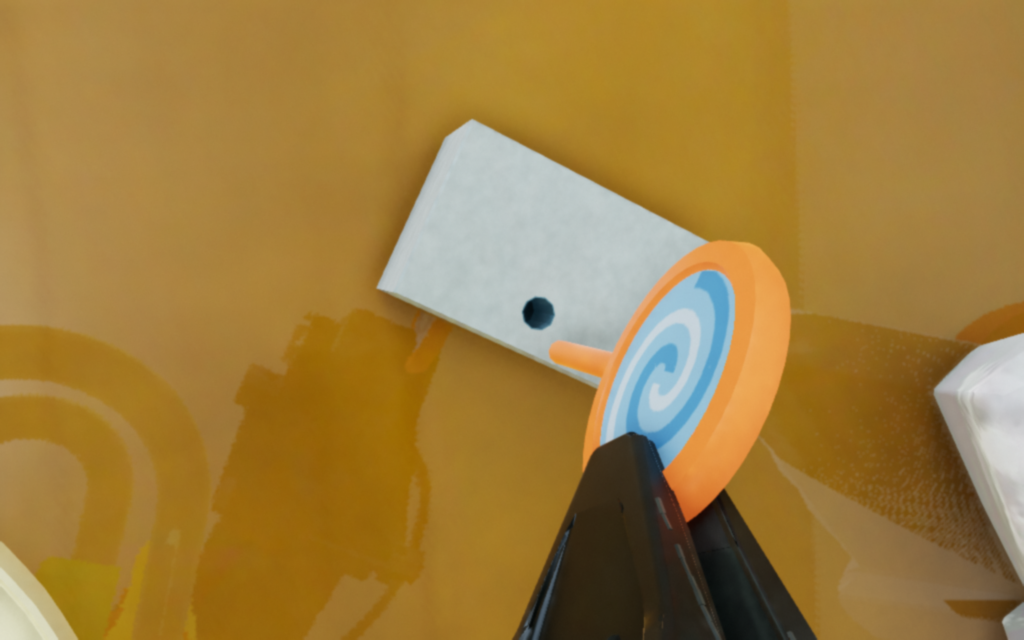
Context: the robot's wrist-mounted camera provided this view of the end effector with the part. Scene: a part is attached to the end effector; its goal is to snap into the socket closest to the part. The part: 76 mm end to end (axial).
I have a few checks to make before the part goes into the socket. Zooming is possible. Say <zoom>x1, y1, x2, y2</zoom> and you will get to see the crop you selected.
<zoom>470, 260, 650, 440</zoom>
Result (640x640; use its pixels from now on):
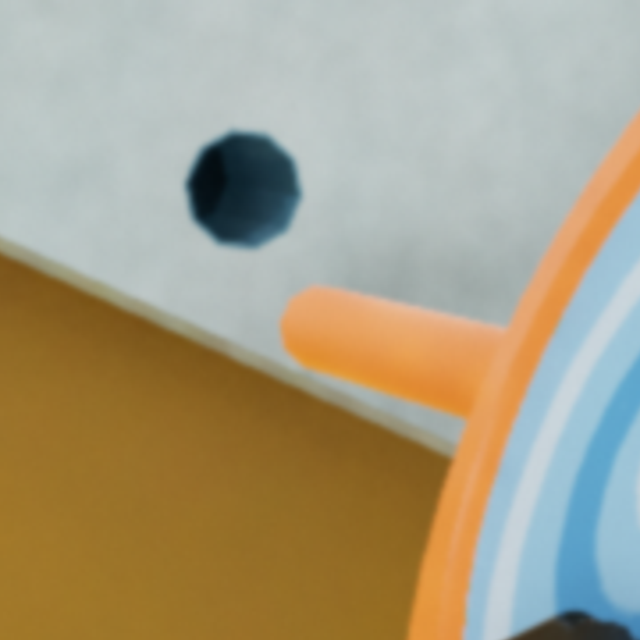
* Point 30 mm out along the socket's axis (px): [418, 222]
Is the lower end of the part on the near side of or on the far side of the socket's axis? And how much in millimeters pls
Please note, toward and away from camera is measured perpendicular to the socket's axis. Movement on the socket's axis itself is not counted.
Far side, 3 mm
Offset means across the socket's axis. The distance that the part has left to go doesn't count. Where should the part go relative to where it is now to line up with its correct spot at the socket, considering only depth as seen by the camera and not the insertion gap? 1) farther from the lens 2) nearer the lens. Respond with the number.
2
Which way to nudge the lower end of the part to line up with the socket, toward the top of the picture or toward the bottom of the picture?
Up
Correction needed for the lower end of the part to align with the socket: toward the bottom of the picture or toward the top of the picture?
Up
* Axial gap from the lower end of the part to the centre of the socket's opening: 10 mm
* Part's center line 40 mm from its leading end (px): [593, 403]
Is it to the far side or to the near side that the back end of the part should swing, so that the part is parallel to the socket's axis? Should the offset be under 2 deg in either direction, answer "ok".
ok
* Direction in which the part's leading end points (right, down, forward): [-0.25, -0.05, 0.97]
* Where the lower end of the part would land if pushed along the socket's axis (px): [262, 309]
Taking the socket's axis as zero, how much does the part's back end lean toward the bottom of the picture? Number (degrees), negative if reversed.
-1
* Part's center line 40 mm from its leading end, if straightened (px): [596, 412]
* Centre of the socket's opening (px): [243, 189]
